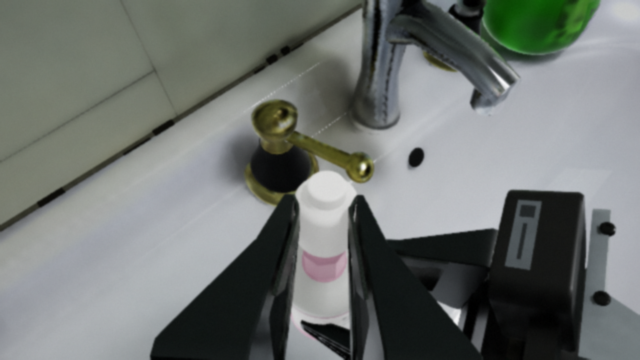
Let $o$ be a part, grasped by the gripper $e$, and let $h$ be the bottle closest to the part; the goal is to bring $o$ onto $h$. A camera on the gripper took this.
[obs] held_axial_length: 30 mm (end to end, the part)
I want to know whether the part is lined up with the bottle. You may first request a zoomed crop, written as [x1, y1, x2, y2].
[270, 160, 390, 280]
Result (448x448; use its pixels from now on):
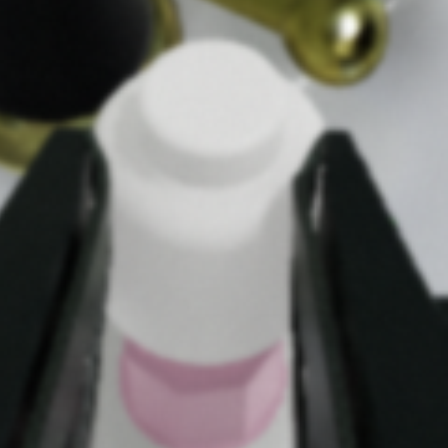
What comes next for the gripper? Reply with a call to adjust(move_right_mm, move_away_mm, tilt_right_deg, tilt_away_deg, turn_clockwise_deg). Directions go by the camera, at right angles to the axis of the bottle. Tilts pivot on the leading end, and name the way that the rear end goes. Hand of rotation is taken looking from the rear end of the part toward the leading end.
adjust(-0.6, -3.7, -2, -11, 0)
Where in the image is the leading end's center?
(205, 267)
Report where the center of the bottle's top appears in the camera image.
(200, 316)
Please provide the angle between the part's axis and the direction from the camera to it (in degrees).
33.4°
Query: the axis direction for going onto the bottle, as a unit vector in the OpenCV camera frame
[0.02, 0.49, 0.87]
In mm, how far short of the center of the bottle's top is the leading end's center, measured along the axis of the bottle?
4.6 mm
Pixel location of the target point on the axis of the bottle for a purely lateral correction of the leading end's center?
(200, 300)
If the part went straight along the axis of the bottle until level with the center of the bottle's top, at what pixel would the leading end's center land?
(205, 283)
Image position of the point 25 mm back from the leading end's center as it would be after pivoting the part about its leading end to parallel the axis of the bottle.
(203, 164)
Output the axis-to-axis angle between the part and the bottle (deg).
10.9°
